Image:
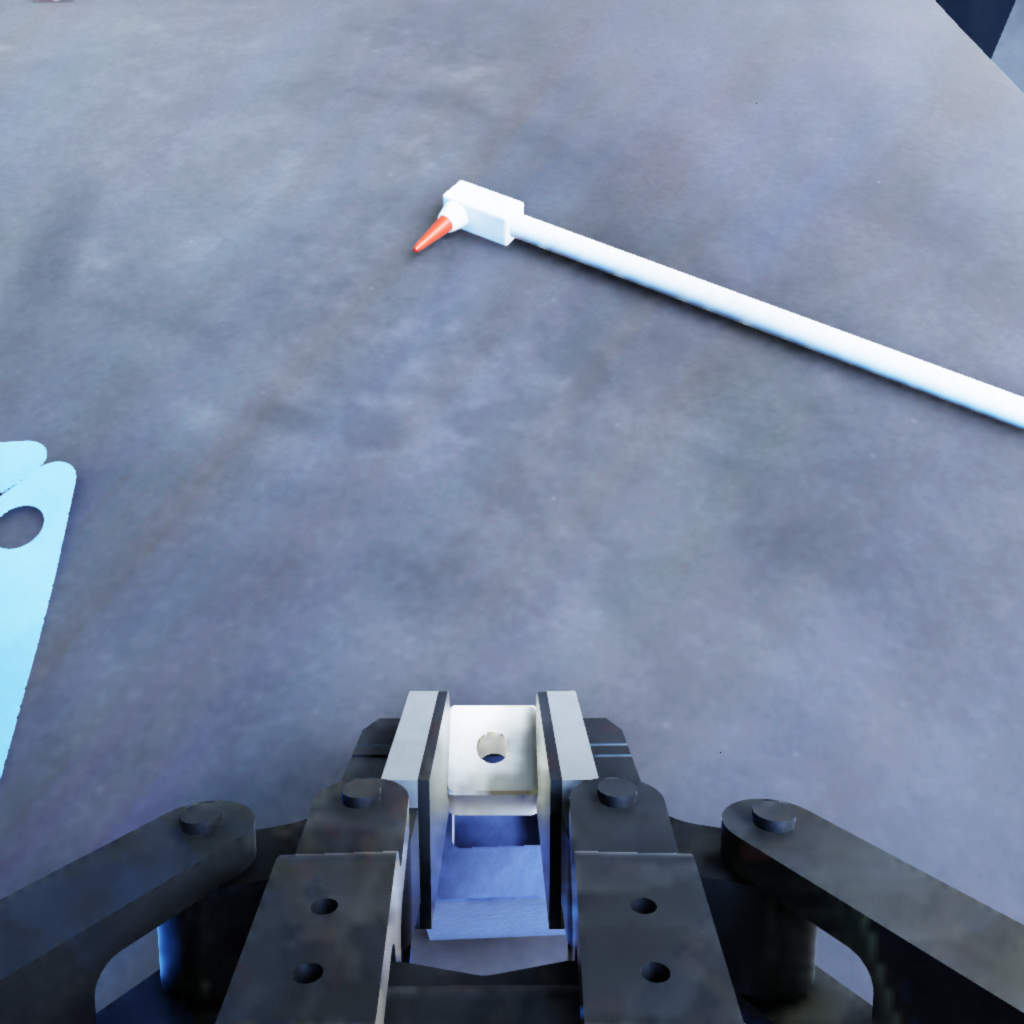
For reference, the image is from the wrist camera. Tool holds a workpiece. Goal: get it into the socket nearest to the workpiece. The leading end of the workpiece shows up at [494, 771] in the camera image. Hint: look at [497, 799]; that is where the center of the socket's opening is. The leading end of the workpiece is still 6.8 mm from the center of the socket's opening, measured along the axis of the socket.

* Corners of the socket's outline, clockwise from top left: [452, 757], [540, 754], [545, 844], [452, 848]
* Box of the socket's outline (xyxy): [452, 754, 545, 848]
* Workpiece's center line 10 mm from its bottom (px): [493, 751]
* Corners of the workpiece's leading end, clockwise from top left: [451, 729], [537, 729], [539, 816], [447, 816]
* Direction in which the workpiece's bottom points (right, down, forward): [0.00, 0.60, 0.80]
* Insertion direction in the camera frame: [0.00, 0.61, 0.79]
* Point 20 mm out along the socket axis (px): [496, 759]
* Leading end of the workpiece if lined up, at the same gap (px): [497, 787]
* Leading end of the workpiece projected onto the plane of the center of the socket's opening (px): [494, 785]
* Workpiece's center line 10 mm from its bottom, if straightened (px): [493, 750]
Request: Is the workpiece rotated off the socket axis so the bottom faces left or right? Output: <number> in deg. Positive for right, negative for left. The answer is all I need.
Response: 0
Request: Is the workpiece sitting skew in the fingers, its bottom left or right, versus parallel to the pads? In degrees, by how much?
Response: Right, 1°
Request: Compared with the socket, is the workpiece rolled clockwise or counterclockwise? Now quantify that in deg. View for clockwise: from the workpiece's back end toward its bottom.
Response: Clockwise, 2°
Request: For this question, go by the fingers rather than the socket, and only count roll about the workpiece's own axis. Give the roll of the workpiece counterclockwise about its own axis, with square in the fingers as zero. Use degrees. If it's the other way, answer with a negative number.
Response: 0
